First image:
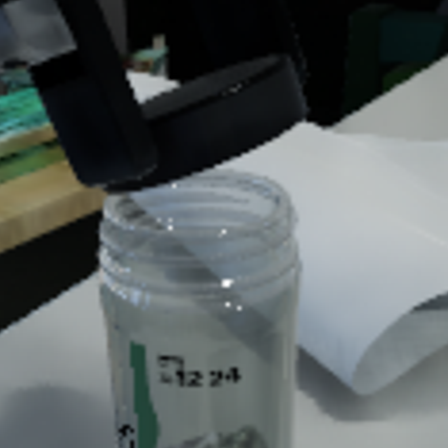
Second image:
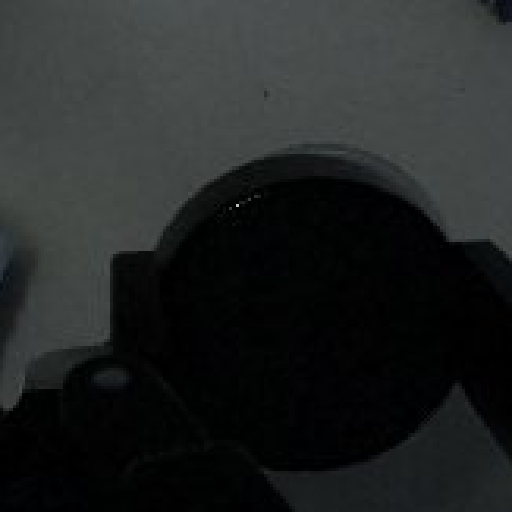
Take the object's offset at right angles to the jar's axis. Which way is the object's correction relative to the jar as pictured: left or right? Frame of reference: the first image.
Left
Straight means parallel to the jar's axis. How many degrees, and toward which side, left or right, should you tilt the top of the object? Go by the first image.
19 degrees, right
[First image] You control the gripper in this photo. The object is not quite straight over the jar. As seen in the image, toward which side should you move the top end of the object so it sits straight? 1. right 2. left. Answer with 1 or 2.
1
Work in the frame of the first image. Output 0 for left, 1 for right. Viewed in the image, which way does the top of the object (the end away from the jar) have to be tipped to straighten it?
1
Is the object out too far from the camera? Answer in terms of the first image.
Yes
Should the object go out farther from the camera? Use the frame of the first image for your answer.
No
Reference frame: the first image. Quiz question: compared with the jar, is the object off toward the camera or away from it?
Away from it
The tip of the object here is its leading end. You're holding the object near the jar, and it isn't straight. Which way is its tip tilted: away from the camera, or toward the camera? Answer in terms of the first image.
toward
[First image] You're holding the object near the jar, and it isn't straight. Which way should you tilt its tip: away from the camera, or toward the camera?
away
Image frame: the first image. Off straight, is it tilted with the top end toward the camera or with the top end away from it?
Top away
